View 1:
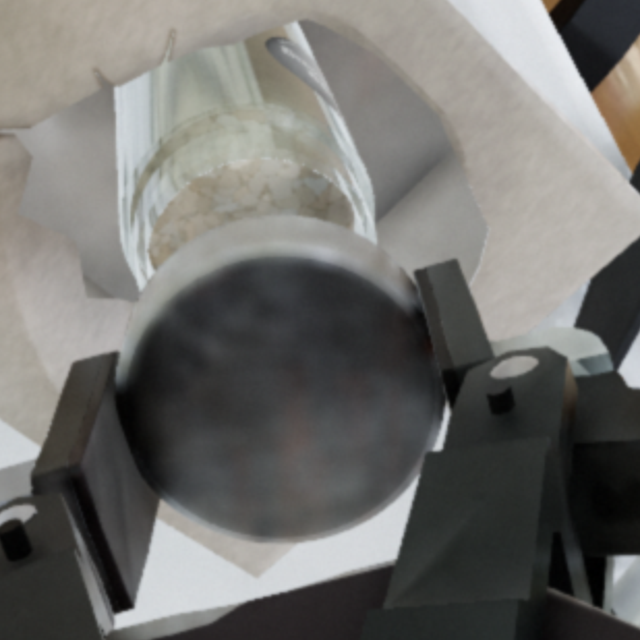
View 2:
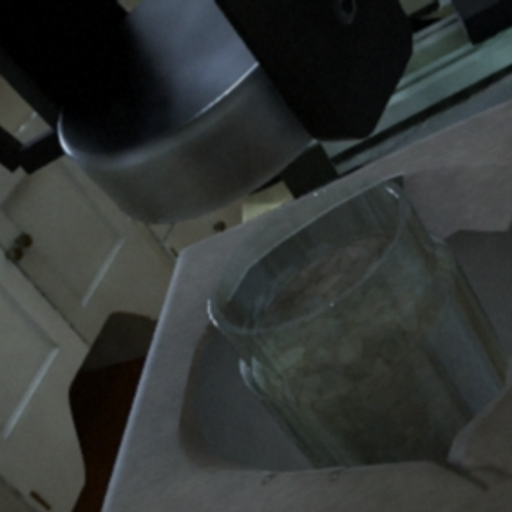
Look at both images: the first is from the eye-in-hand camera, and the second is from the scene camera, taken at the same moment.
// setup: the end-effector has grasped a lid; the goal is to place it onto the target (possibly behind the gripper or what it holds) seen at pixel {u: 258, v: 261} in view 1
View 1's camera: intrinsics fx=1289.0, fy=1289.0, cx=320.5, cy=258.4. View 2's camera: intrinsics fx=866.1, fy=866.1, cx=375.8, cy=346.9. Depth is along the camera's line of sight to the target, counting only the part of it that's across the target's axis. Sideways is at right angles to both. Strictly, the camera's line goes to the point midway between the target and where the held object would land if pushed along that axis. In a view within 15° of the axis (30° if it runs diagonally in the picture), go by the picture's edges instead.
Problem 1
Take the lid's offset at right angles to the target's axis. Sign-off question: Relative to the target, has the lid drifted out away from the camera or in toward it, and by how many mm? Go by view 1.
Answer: Out away from the camera, 3 mm
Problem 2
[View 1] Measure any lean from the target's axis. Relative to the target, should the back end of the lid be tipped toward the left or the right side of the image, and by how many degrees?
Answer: Toward the right side, 5 degrees
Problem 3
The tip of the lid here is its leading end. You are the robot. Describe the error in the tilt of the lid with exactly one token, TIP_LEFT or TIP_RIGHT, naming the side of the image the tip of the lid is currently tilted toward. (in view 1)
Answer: TIP_RIGHT
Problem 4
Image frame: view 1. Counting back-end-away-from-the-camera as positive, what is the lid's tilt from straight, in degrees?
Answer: -10 degrees
